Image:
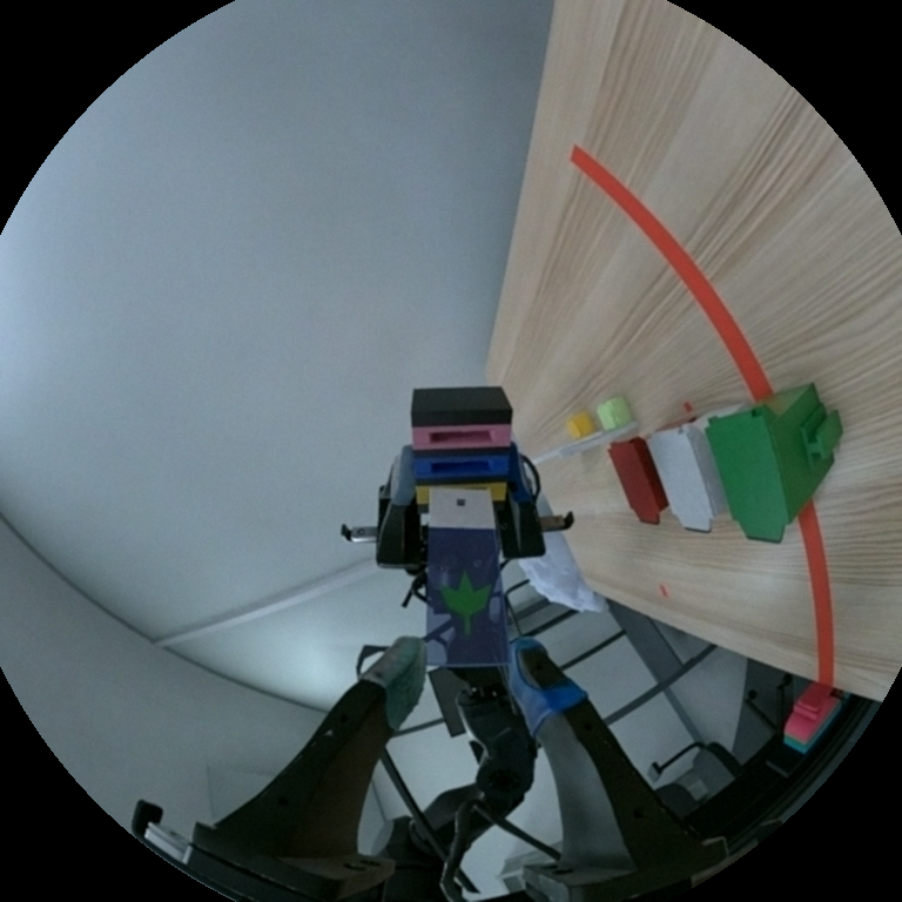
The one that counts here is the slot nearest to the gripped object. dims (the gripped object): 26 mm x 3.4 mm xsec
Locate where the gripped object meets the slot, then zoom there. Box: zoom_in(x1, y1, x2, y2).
zoom_in(290, 410, 610, 730)
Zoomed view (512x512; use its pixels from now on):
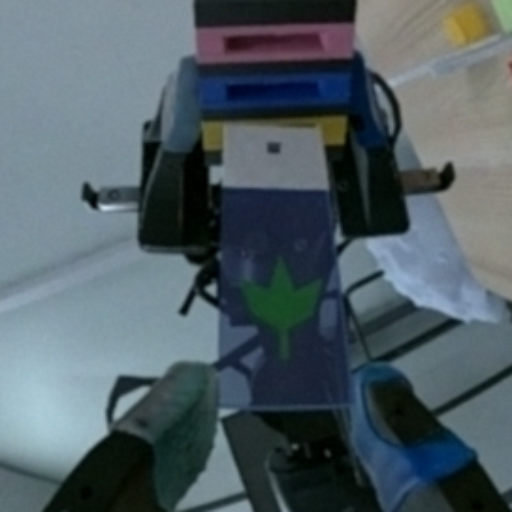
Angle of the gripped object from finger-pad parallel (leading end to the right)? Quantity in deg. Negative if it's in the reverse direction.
-3
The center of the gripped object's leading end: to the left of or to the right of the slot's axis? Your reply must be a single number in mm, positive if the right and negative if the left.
-2.1
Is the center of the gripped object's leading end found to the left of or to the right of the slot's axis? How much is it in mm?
Left, 2.1 mm
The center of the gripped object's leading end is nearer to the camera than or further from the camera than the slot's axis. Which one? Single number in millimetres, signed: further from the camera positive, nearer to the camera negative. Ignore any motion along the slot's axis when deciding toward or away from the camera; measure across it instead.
2.6
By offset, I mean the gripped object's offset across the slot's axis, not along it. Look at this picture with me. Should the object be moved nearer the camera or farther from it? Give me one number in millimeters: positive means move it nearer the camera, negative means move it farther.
+2.6 mm
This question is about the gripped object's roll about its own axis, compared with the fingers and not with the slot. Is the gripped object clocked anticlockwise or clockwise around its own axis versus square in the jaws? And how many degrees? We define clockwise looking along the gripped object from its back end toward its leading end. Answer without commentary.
Clockwise, 6°
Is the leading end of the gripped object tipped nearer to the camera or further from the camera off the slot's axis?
Nearer
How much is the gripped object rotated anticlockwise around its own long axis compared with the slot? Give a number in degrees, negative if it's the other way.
-4
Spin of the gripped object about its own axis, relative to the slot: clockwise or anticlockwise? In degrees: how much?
Clockwise, 4°
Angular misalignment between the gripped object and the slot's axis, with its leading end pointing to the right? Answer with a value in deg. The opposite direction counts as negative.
2
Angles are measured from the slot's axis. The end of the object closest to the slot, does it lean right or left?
It leans right.
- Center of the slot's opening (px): [275, 90]
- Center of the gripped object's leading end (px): [272, 129]
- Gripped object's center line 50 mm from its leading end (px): [280, 293]
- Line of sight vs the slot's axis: 35°
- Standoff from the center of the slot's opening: 14.5 mm
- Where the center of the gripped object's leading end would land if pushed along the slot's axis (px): [269, 98]
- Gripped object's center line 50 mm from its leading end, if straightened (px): [289, 281]
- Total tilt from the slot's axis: 6°
